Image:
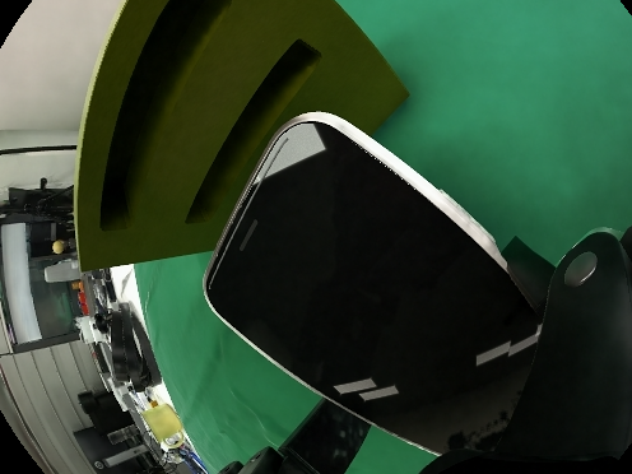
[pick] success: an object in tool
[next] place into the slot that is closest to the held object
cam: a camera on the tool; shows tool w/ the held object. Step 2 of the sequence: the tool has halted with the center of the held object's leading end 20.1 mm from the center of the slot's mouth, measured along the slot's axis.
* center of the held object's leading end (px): [238, 211]
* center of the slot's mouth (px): [240, 146]
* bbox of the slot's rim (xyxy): [183, 35, 326, 224]
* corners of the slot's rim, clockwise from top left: [298, 35], [326, 56], [211, 221], [183, 224]
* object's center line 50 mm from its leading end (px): [375, 323]
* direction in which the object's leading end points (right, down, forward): [-0.78, -0.62, 0.06]
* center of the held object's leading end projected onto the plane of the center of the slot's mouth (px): [213, 166]
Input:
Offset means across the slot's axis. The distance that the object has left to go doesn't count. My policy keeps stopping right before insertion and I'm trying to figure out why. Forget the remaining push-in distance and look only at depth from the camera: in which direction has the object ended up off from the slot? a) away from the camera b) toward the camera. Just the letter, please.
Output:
a
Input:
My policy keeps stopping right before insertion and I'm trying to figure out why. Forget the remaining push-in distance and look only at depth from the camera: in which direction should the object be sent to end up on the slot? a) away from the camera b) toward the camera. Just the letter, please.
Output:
b
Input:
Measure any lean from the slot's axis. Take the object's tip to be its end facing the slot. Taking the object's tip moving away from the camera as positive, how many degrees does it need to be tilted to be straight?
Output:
10°
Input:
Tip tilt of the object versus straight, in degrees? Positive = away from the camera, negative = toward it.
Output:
-10°
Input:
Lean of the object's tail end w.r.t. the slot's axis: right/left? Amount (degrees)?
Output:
right, 17°
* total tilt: 20°
